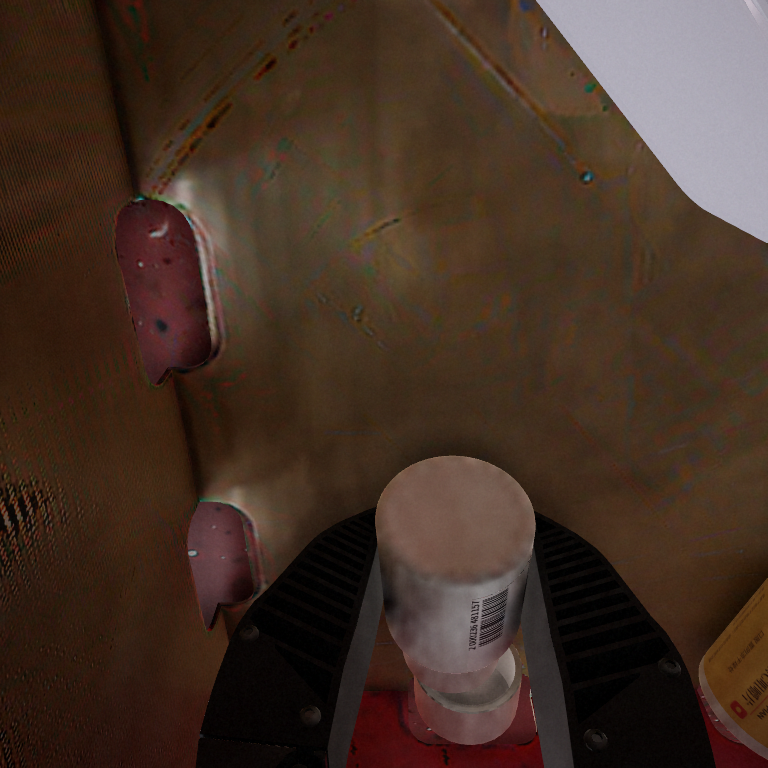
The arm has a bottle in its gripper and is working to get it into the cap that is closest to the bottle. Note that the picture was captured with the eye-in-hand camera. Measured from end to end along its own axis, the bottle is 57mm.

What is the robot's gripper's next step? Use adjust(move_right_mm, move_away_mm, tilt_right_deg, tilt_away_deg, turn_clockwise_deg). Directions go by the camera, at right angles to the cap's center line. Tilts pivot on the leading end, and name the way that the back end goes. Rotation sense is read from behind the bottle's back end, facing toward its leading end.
adjust(4.7, 3.0, 0, 12, 0)
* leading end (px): [450, 643]
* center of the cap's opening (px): [467, 662]
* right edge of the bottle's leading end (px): [499, 648]
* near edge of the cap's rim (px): [466, 706]
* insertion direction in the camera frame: [0.03, 0.87, 0.50]
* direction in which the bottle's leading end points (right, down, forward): [0.05, 0.75, 0.66]
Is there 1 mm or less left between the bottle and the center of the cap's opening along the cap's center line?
no
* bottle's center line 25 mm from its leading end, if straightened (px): [452, 576]
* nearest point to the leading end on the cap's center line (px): [468, 636]
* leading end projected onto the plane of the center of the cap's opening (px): [449, 670]
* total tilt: 12°
